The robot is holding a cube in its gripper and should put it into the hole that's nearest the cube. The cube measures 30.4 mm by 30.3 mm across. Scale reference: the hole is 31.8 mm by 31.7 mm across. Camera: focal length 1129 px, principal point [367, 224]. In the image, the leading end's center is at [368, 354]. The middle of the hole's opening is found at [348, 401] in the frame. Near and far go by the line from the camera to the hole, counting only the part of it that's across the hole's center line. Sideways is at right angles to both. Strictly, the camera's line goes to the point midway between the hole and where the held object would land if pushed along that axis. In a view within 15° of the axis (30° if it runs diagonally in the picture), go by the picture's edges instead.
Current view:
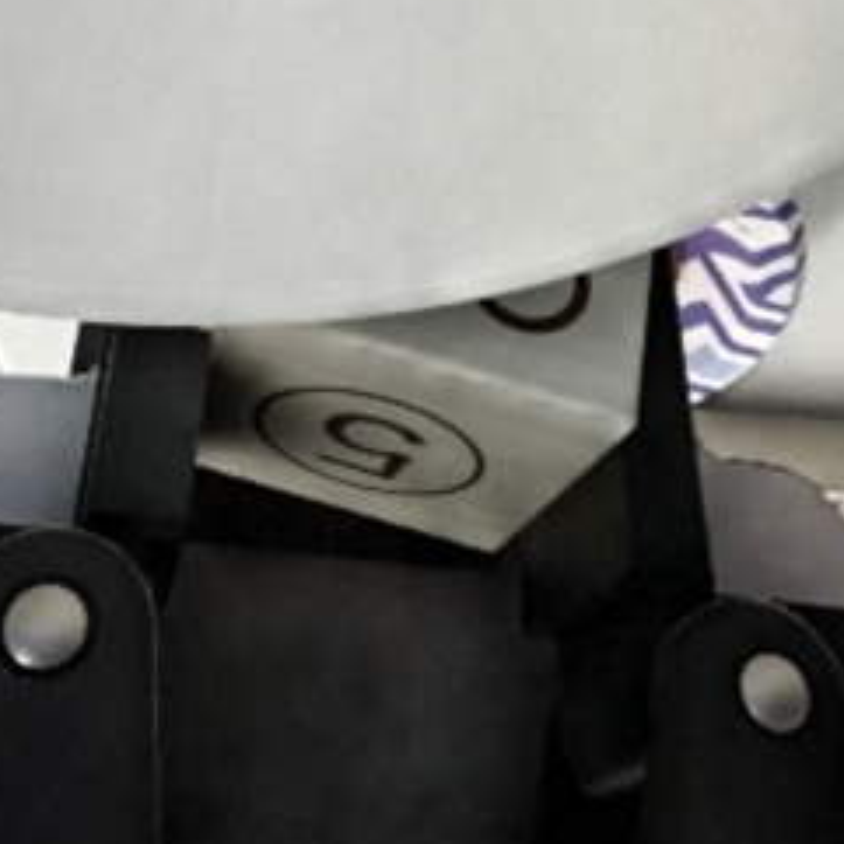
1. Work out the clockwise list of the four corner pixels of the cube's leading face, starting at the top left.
[257, 179], [542, 269], [496, 556], [161, 456]
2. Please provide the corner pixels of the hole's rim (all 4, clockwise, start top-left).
[211, 245], [496, 286], [500, 574], [171, 540]
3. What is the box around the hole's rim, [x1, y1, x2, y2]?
[171, 245, 500, 574]
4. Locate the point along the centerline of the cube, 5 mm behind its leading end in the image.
[380, 331]
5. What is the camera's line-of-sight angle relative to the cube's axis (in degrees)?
27.8 deg
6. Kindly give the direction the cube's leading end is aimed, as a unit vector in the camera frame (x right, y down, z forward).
[-0.21, 0.51, 0.83]
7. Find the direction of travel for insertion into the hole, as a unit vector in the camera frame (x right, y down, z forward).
[-0.21, 0.51, 0.84]
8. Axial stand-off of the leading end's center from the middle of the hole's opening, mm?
10.9 mm
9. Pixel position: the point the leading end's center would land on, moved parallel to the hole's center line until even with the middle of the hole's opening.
[346, 398]
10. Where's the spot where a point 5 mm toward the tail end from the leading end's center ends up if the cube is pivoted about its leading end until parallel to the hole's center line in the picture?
[380, 332]
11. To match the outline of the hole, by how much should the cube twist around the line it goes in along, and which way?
Anticlockwise, 10.4°.
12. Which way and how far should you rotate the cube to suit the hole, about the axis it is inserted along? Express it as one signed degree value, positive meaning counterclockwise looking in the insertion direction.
+10.4°
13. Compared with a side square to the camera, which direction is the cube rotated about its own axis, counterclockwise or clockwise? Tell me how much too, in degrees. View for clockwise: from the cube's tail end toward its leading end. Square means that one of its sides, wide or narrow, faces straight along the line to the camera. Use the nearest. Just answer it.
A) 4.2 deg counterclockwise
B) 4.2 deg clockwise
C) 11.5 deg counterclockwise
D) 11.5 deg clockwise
C
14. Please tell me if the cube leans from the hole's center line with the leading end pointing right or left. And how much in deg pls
Left, 0.1 deg
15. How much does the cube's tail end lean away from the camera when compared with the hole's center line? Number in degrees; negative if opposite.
+0.5
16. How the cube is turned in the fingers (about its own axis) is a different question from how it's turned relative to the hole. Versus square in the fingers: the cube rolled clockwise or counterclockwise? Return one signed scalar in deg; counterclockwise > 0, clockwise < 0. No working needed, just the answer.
-10.3
